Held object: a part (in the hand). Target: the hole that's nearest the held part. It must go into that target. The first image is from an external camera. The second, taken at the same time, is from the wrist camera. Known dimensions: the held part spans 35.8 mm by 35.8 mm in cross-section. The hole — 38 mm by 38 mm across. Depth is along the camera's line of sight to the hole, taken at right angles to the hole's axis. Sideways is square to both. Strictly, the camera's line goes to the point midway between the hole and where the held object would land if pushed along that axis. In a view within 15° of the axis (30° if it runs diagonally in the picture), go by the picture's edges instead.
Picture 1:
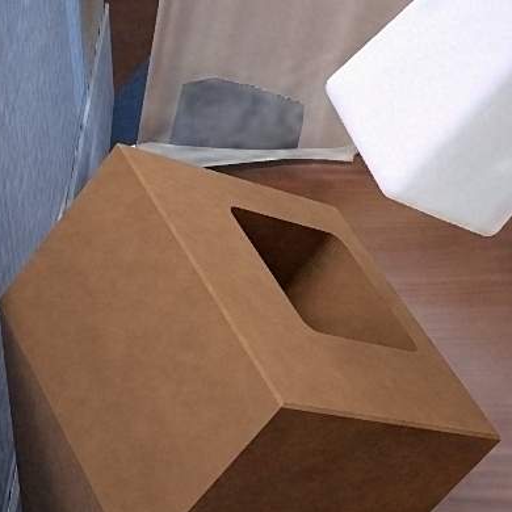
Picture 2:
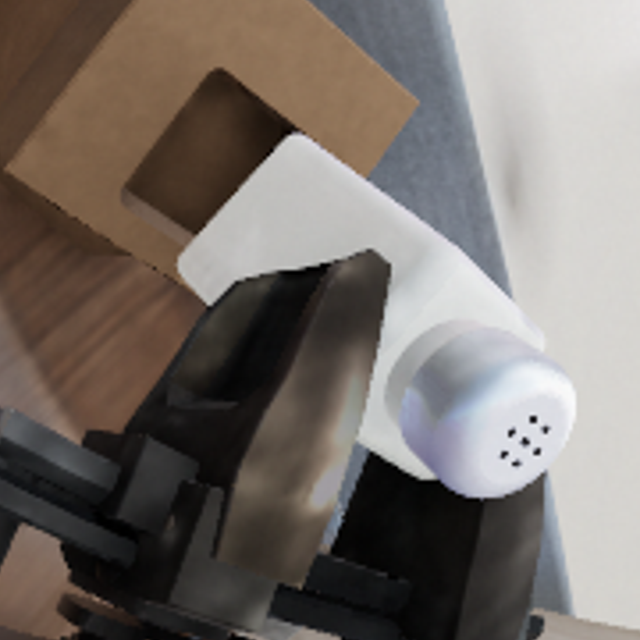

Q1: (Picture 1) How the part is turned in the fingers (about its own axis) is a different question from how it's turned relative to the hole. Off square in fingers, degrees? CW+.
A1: +5°
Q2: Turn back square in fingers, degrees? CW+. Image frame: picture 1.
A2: -5°
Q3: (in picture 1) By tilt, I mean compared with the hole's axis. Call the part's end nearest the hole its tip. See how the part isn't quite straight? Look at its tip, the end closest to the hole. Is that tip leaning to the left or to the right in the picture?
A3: Left
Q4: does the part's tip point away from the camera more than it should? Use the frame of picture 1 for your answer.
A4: yes
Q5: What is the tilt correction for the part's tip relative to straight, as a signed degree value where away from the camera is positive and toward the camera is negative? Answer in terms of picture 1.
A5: -2°
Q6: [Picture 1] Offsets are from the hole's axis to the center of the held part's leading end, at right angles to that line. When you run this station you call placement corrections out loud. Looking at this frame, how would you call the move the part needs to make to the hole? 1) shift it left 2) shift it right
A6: 2
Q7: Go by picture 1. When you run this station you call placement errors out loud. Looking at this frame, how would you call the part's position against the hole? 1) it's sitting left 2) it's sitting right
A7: 1
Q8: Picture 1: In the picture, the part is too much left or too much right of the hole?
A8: Too much left
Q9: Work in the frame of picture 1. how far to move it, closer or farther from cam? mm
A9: closer, 6.0 mm
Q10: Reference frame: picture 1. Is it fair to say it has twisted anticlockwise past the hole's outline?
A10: No
